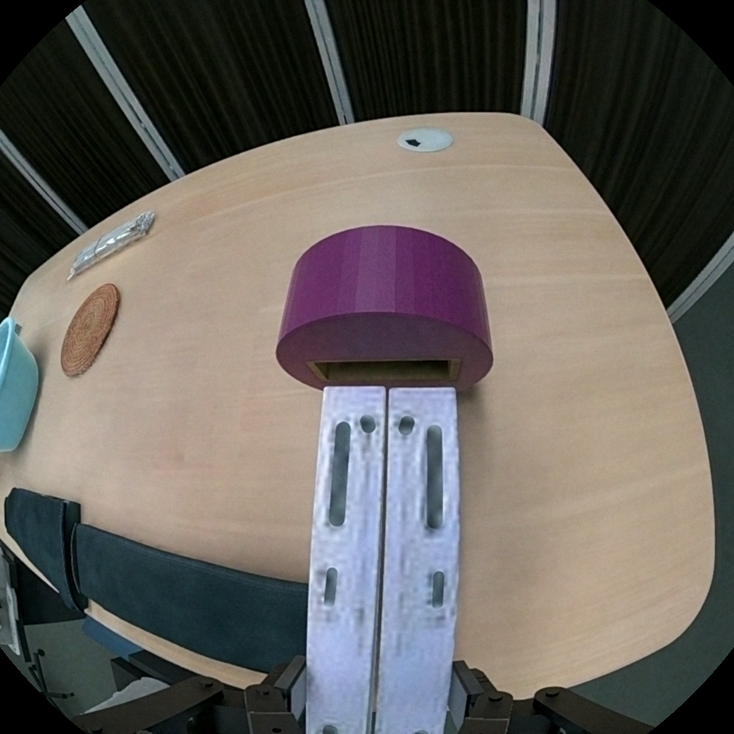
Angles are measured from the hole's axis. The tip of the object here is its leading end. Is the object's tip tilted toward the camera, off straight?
No.
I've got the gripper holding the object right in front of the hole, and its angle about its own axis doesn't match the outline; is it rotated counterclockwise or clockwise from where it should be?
It's rotated 7° clockwise from where it should be.
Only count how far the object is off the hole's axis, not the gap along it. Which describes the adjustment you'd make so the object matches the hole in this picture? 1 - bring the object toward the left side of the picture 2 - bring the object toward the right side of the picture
1
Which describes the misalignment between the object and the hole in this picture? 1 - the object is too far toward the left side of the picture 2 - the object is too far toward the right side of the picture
2
